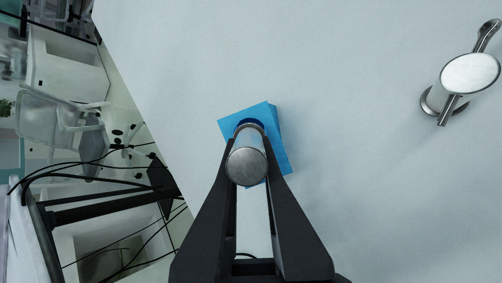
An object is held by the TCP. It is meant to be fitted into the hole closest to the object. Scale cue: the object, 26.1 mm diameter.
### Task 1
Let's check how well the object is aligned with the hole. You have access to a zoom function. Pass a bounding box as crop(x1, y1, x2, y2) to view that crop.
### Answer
crop(180, 110, 280, 210)
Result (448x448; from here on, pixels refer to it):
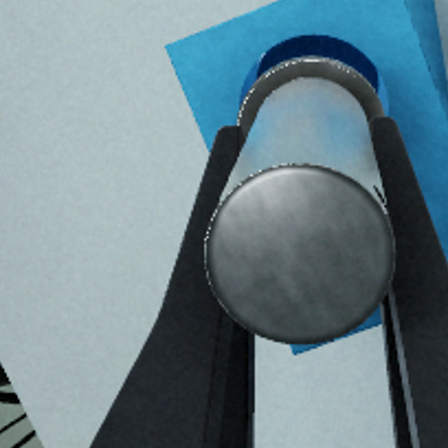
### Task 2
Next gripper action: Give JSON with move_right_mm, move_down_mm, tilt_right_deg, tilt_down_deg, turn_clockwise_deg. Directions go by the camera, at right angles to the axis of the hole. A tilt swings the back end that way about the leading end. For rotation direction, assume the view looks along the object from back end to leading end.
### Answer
{"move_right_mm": 0.1, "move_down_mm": -1.9, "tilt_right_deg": 0, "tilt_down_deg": -1, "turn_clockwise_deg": 0}
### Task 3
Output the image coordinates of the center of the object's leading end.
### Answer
[311, 130]
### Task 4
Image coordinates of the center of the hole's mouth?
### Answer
[313, 109]
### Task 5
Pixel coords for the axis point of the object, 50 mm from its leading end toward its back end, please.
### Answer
[303, 215]
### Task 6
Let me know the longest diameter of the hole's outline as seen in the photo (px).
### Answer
149 px
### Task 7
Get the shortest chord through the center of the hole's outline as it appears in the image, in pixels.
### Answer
147 px
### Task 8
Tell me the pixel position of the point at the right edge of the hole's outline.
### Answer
[388, 110]
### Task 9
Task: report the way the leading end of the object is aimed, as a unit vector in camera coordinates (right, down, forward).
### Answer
[0.01, -0.21, 0.98]
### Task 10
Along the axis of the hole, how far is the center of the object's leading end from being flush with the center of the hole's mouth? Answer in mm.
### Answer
Can't tell exactly from nearly end-on: roughly 0 to 15 mm. A side view would help.
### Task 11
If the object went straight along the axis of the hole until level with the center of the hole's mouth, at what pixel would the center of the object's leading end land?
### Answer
[313, 119]
